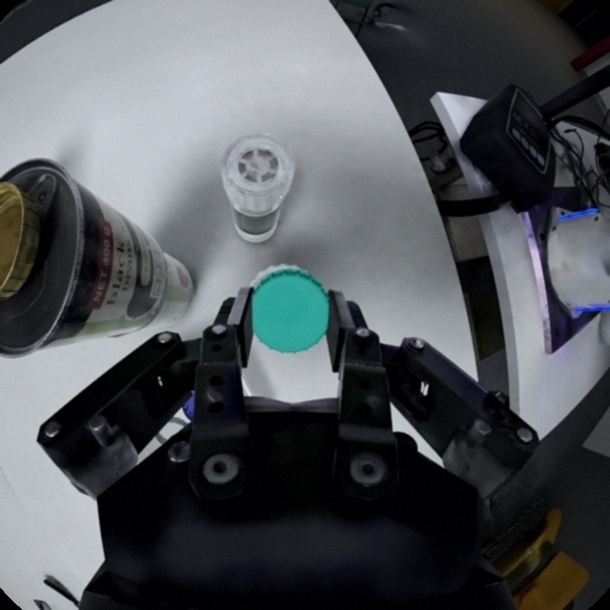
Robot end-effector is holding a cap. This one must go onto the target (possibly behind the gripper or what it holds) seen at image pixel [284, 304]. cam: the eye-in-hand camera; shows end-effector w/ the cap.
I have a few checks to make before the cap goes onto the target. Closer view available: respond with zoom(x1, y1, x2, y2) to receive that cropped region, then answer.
zoom(230, 210, 370, 350)
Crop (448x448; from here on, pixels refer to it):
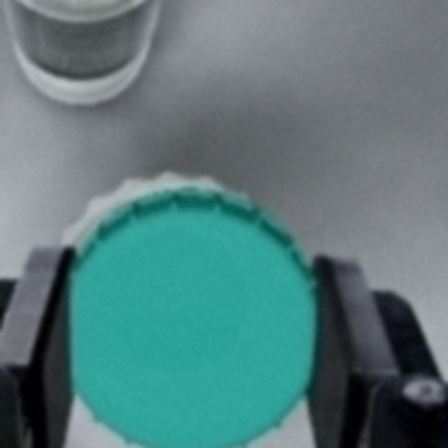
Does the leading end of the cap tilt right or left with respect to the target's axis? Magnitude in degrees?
Right, 6 deg
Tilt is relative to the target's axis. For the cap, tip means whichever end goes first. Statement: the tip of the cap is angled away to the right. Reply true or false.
true
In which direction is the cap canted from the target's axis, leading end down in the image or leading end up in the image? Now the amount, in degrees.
Up, 16 deg
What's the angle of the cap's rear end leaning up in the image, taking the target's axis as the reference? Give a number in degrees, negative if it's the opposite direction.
-16
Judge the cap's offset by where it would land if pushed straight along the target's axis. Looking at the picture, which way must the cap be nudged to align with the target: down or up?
Up
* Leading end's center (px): (190, 317)
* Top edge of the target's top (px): (175, 170)
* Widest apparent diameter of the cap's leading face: 256 px
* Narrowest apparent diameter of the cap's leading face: 246 px
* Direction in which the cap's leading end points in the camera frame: [-0.05, -0.27, 0.96]
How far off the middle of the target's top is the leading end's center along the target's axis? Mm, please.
Can't tell exactly from nearly end-on: roughly 16 to 33 mm. A look from the side would help.
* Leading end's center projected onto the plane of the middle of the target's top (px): (177, 316)
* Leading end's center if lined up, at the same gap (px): (186, 302)
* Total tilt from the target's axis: 18 deg
